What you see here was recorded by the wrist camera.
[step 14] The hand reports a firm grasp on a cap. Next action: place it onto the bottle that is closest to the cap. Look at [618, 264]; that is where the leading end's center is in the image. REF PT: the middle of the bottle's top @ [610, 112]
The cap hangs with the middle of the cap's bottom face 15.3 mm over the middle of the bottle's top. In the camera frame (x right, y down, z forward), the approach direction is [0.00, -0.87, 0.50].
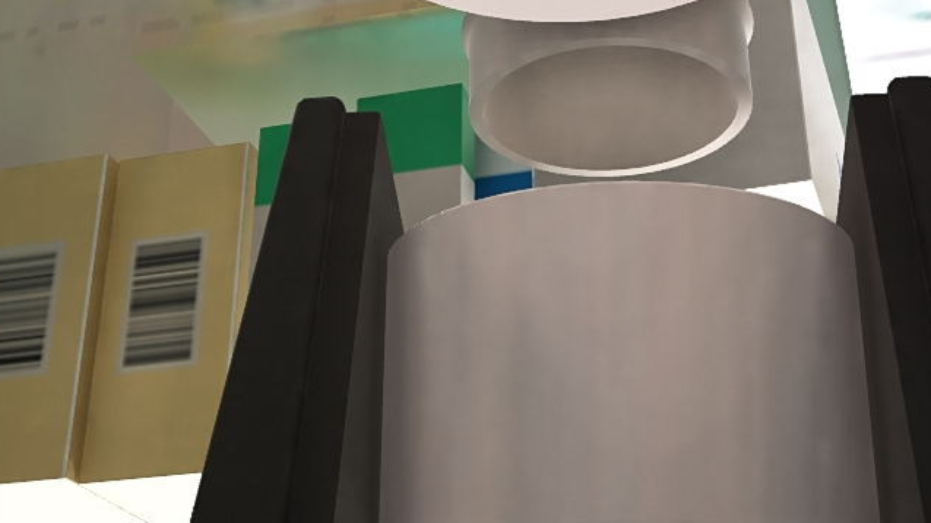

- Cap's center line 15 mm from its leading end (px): [623, 435]
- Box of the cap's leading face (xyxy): [387, 178, 854, 329]
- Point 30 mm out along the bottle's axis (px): [625, 428]
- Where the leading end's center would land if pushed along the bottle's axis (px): [611, 111]
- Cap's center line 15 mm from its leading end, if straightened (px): [626, 431]
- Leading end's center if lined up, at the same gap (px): [617, 265]
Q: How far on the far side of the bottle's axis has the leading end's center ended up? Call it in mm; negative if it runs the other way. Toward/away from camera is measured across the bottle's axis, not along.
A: 0
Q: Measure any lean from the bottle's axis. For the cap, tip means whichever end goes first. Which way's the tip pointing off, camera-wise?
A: Toward the camera.
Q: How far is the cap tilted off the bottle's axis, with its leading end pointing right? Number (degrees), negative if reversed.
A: 1
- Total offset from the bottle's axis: 0 mm
